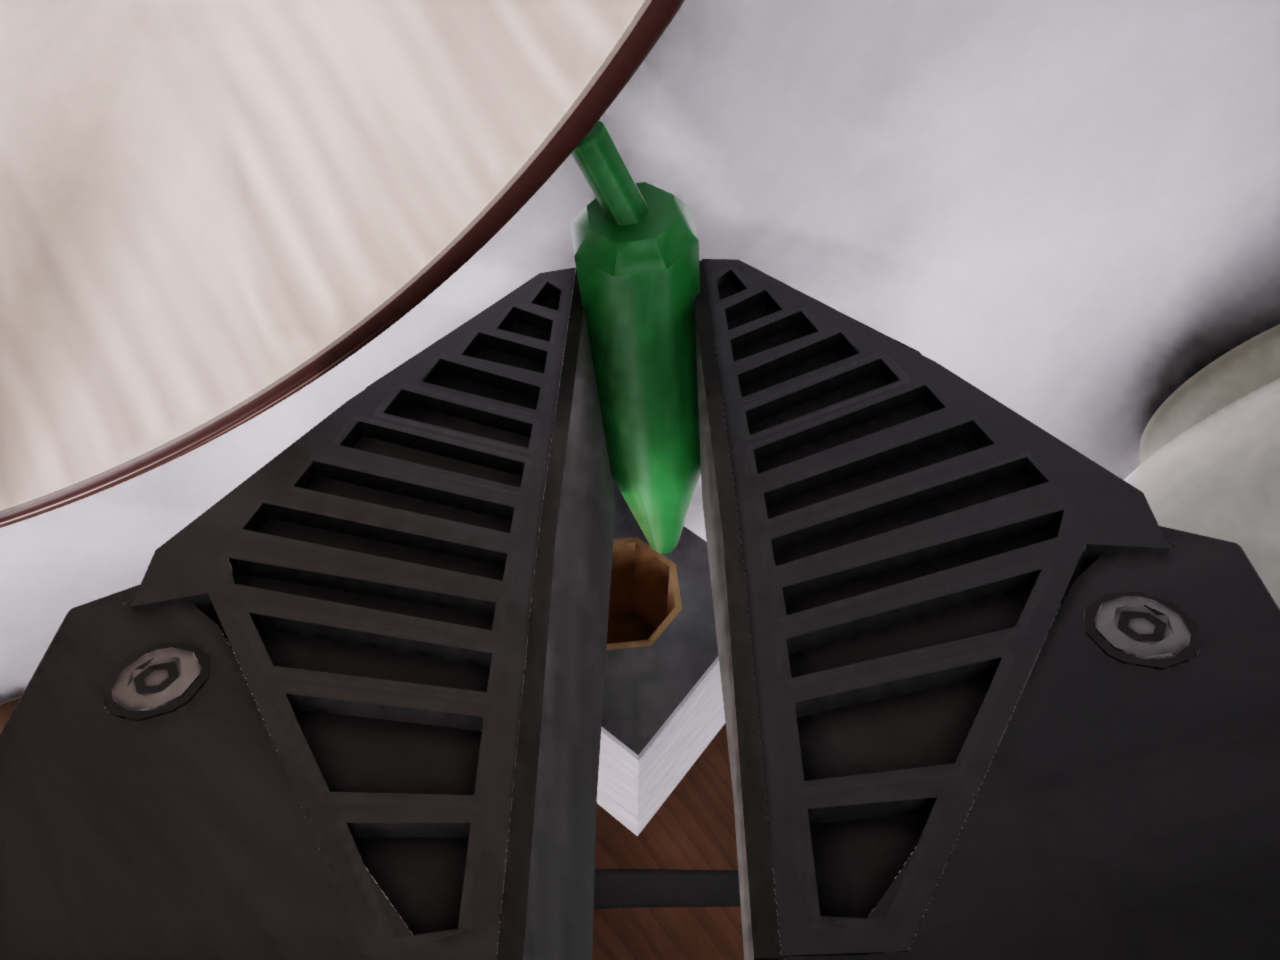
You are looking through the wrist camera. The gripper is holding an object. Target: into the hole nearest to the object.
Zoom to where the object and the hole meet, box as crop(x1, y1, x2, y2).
crop(460, 370, 870, 780)
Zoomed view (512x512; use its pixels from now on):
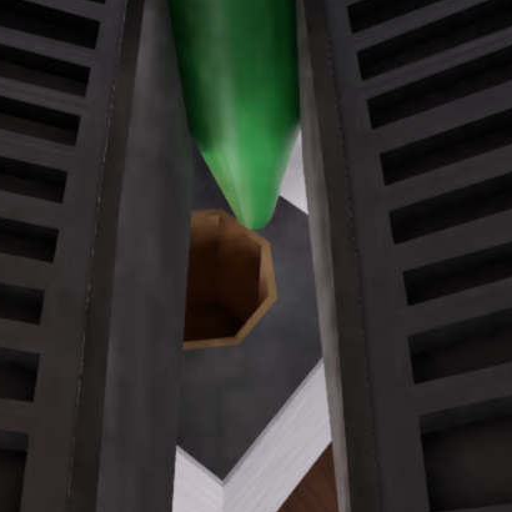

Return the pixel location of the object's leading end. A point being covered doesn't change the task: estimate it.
[255, 217]

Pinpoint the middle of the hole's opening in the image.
[198, 277]

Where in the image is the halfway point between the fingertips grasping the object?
[236, 38]

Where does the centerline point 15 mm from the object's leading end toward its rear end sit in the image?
[245, 118]

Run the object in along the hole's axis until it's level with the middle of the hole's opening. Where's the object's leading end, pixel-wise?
[254, 236]

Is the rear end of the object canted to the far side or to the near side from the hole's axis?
far side

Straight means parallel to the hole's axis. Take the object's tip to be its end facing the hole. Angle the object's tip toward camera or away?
away

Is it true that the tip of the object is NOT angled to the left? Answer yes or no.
yes

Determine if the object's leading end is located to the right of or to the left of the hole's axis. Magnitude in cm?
0.51 cm right

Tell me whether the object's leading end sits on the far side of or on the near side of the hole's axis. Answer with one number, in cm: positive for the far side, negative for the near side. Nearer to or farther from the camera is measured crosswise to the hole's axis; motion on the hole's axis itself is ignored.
+0.43
